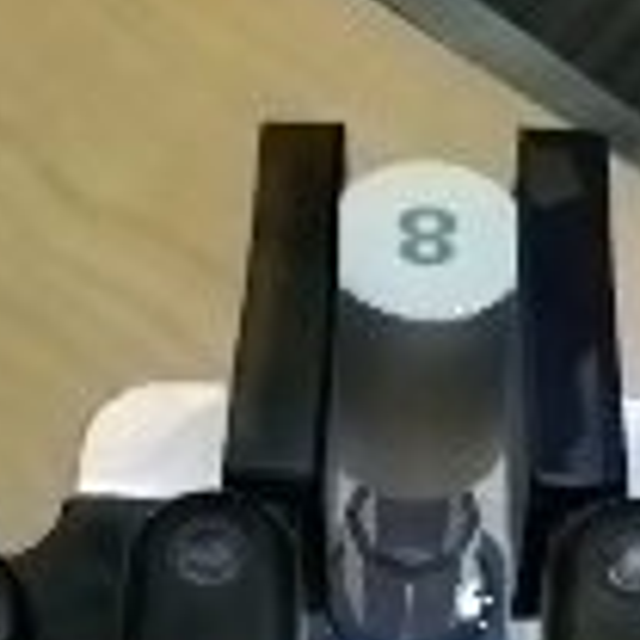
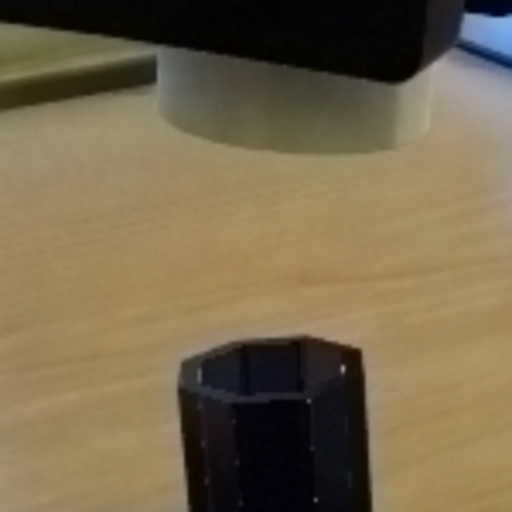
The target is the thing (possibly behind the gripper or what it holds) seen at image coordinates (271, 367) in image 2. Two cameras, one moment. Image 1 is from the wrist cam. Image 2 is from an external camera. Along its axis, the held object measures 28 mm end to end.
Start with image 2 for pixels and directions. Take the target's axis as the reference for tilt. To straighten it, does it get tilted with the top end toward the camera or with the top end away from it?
Top away
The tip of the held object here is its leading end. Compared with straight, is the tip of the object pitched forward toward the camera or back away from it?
The tip is pitched back away from the camera.
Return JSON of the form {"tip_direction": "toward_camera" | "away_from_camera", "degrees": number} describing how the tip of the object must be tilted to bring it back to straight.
{"tip_direction": "toward_camera", "degrees": 4}
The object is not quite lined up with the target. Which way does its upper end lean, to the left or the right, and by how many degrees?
To the right, 9°
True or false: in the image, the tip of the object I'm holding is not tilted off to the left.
False
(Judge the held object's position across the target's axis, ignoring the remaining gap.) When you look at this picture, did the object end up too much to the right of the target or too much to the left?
right
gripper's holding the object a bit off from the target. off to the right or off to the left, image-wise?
to the right
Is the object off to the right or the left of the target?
It's off to the right.
